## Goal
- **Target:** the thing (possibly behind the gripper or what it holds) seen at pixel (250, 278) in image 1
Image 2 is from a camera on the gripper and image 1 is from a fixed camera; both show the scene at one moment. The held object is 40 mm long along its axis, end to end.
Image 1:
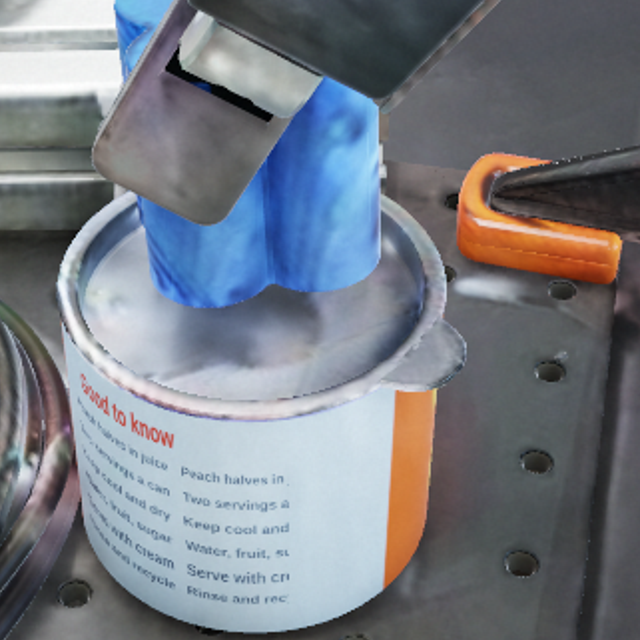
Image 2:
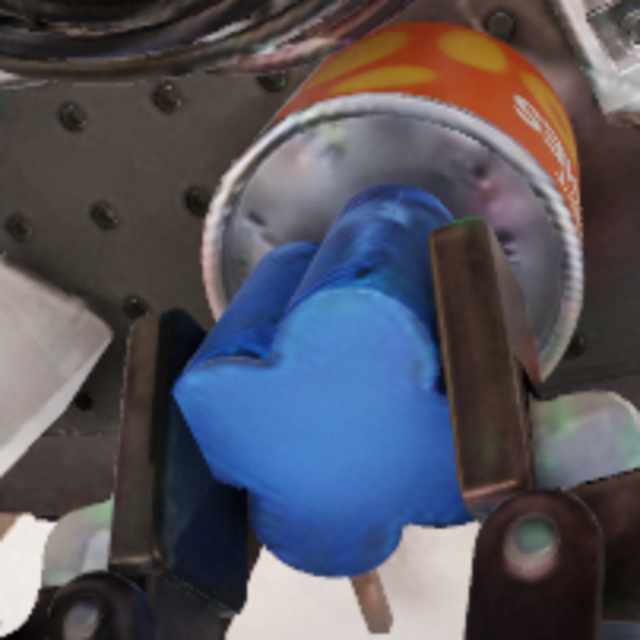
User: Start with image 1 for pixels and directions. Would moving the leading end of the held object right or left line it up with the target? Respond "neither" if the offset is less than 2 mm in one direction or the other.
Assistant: neither

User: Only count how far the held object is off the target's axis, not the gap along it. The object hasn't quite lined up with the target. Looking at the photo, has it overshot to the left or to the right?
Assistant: It has overshot to the right.

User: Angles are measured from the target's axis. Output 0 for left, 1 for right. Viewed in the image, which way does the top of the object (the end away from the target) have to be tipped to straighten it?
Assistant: 1

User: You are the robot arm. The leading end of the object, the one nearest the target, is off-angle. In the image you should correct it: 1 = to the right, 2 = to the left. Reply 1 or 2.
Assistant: 2

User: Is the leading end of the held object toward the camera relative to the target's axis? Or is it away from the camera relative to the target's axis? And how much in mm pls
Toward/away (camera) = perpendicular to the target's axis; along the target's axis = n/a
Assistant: Away, 0.3 mm

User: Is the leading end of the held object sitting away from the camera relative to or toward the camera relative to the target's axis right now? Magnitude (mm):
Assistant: Away, 0.3 mm

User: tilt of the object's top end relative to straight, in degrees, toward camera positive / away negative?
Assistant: -3°

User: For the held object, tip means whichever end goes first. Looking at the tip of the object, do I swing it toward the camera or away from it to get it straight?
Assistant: Away
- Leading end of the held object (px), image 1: (256,232)
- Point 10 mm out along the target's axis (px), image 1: (250,231)
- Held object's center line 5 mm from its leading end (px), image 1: (254,207)
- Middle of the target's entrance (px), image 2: (387,281)
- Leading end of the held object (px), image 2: (383,313)
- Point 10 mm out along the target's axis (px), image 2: (377,310)
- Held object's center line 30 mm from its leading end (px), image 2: (351,407)
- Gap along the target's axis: 9.5 mm
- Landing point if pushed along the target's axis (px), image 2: (391,285)
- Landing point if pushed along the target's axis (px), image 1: (256,277)
